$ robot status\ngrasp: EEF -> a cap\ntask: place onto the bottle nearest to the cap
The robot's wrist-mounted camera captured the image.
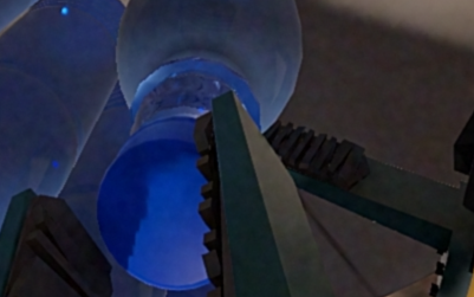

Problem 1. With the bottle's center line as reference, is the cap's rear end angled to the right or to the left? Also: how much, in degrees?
6° left

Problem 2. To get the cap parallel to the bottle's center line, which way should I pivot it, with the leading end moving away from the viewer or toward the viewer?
Toward

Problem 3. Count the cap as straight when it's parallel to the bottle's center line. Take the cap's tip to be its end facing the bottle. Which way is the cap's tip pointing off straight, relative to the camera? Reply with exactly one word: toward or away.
away

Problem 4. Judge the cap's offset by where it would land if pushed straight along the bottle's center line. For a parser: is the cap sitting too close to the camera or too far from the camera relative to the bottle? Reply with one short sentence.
It is too far from the camera.
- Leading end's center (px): (182, 186)
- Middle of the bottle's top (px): (187, 158)
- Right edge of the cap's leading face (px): (254, 204)
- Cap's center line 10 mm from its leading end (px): (172, 209)
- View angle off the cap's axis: 27°
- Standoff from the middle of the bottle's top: 5.6 mm
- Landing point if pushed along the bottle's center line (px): (185, 170)
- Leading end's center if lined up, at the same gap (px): (185, 173)
